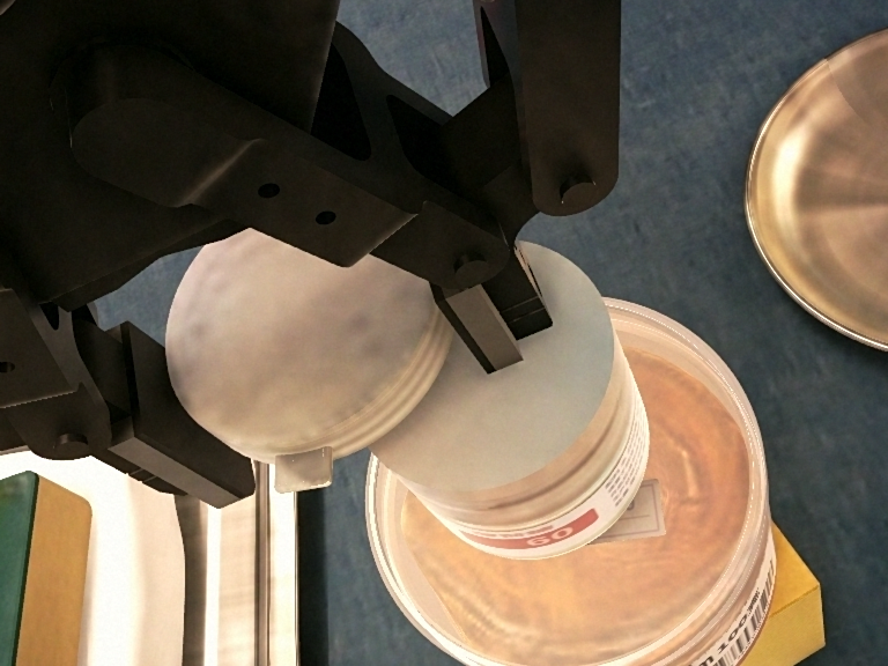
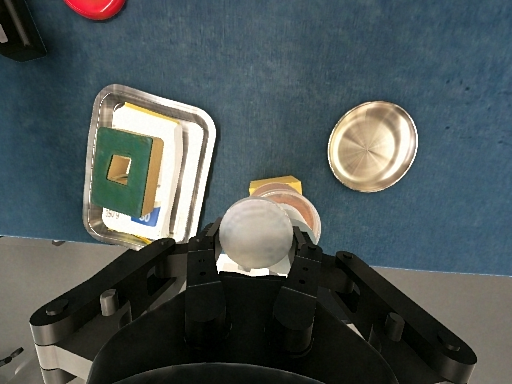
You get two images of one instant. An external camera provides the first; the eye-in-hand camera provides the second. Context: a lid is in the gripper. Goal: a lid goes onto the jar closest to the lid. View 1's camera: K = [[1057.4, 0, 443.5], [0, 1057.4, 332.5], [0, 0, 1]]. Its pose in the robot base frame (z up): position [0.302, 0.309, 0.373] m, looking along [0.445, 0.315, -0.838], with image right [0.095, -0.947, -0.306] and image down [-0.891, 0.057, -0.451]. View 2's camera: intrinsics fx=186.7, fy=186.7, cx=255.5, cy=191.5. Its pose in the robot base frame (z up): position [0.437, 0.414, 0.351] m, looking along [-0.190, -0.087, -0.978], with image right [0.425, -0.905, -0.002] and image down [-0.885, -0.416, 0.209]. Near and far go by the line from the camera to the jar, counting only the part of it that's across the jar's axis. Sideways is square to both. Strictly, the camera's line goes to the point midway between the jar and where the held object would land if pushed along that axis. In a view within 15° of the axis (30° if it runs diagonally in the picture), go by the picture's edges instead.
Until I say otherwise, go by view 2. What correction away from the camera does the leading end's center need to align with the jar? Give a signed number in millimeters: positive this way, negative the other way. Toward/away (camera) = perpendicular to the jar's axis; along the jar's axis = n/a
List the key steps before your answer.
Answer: View 2: leading end at x=256, y=230, jar at x=286, y=247
View 1: leading end at x=320, y=330, jar at x=474, y=357
Let g be the gap along the axis, d the offset away from view 2's camera, and s the offset to the right in view 2
s ≈ -20.1 mm
In view 2 it looks -17.5 mm out along the axis: 0.5 g + 0.86 d + 0.11 s = -17.5
In view 1 it looks 19.3 mm out along the axis: 0.52 g - 0.86 d + 0.02 s = 19.3
Solving: g = 4.3 mm, d = -20.3 mm
Final answer: 20.3
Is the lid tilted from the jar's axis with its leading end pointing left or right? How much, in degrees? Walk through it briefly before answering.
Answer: Leading end at x=256, y=230
10 mm back along its center line: x=255, y=235
If it were straight, that would be at x=256, y=235
The difference has a component of 0.4 px left
At about 1.44 px/mm, that's 0.4 / 1.44 = 0.3 mm
Its tail end leans asin(0.3 / 10) = 2° that way, so its leading end points right
Final answer: right, 2°
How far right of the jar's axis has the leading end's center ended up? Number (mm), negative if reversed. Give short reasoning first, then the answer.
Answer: Leading end at x=256, y=230, jar at x=286, y=247
Gap along the axis ≈ 4.4 mm
Pushed straight on, it lands at x=256, y=227
Its miss has a component of 25.9 px left
Scale that way ≈ 1.29 px/mm
Offset = 25.9 / 1.29 = 20.1 mm
Final answer: -20.1
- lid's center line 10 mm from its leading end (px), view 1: x=295, y=304
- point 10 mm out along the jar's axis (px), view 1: x=457, y=331
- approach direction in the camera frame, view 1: [0.31, 0.45, 0.84]
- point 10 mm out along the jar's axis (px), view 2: x=288, y=253
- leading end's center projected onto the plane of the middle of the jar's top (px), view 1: x=330, y=341
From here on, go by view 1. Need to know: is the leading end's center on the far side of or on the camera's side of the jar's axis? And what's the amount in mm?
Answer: far side, 21.7 mm
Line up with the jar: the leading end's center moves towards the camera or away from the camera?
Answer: towards
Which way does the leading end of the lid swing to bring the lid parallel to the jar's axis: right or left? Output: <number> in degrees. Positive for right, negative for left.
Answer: -1
